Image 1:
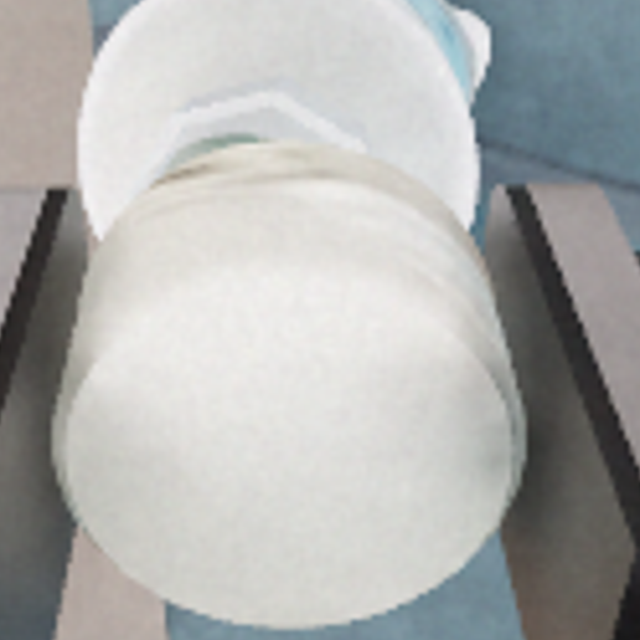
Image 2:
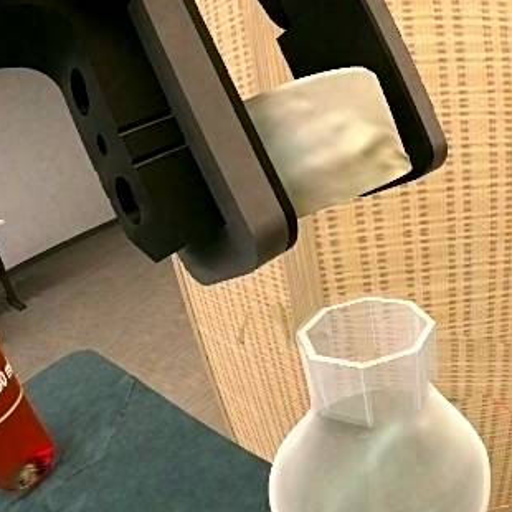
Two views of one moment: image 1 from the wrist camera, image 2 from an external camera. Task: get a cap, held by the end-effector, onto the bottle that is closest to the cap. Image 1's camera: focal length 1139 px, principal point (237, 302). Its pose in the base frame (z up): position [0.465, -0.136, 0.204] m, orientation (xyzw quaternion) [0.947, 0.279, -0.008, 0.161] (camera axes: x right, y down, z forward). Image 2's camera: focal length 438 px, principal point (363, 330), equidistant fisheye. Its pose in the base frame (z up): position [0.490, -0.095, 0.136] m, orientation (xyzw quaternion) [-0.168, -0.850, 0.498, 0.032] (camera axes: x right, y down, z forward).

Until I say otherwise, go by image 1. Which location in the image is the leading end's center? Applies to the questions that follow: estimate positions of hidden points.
(285, 330)
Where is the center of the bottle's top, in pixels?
(254, 222)
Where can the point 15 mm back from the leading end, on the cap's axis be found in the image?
(287, 451)
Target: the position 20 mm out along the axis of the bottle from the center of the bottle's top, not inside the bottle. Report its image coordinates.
(231, 279)
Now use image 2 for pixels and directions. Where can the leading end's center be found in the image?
(317, 199)
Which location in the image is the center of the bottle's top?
(365, 327)
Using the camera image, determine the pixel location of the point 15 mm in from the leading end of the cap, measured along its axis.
(284, 113)
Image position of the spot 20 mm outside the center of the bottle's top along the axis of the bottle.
(352, 225)
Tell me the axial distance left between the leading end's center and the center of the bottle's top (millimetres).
26 mm
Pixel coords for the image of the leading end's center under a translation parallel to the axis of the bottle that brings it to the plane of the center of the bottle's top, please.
(339, 336)
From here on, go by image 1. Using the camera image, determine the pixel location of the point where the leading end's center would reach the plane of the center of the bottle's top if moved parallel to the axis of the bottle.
(302, 246)
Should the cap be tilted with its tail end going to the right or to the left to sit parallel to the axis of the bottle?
left
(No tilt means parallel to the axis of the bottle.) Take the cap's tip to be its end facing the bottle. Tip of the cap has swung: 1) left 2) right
1
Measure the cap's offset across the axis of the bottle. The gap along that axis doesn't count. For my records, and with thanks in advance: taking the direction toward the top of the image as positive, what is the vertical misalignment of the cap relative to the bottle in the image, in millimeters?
-2 mm
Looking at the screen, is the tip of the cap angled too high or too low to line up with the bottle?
Too high
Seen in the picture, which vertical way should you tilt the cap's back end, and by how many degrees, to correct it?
Up, 13°
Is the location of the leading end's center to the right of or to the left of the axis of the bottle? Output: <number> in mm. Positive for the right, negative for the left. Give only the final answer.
5
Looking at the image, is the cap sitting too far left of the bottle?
No
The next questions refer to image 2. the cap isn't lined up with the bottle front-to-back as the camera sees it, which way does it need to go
back, away from the camera
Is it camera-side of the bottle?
Yes.
